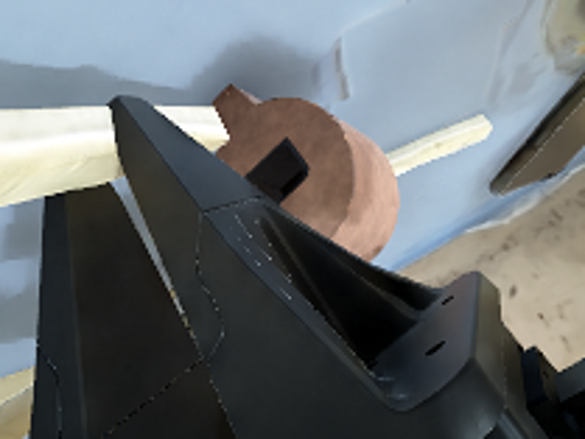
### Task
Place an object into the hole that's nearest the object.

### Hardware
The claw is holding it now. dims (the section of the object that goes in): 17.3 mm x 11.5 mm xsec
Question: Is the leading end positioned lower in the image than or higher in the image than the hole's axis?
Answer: Higher
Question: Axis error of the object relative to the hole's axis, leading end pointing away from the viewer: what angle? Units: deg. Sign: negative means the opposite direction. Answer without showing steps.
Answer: +17
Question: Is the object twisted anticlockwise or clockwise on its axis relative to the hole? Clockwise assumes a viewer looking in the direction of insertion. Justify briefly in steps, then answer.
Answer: Across its leading end, its midline runs from (194, 119) to (212, 152)
Matched to the hole, that would run from (192, 121) to (215, 150)
So it's rolled about 12° clockwise
=> Clockwise
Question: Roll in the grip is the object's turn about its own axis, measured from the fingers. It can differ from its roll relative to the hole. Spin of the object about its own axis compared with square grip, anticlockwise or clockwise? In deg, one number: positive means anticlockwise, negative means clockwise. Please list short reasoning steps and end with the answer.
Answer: Across its leading end, its midline runs from (194, 119) to (212, 152)
Square in the fingers, that would run from (193, 120) to (214, 151)
So it's rolled about 7° clockwise
=> -7
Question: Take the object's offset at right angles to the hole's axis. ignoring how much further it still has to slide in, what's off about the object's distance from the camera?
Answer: it's too far
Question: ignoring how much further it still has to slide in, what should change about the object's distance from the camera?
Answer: make it closer
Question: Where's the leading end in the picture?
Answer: (203, 135)
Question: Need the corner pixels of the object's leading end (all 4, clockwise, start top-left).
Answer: (175, 132), (214, 106), (233, 139), (192, 165)
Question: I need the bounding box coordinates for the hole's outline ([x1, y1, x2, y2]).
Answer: [248, 143, 303, 210]
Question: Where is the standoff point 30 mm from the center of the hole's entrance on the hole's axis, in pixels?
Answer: (226, 157)
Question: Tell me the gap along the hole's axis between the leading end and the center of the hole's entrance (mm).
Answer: 35.9 mm
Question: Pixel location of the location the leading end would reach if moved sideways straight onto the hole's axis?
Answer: (215, 153)
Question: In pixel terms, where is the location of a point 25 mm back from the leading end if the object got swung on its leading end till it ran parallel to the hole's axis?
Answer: (149, 113)
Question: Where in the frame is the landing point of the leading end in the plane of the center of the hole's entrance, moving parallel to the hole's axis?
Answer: (264, 160)
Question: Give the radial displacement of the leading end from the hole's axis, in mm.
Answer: 7.4 mm
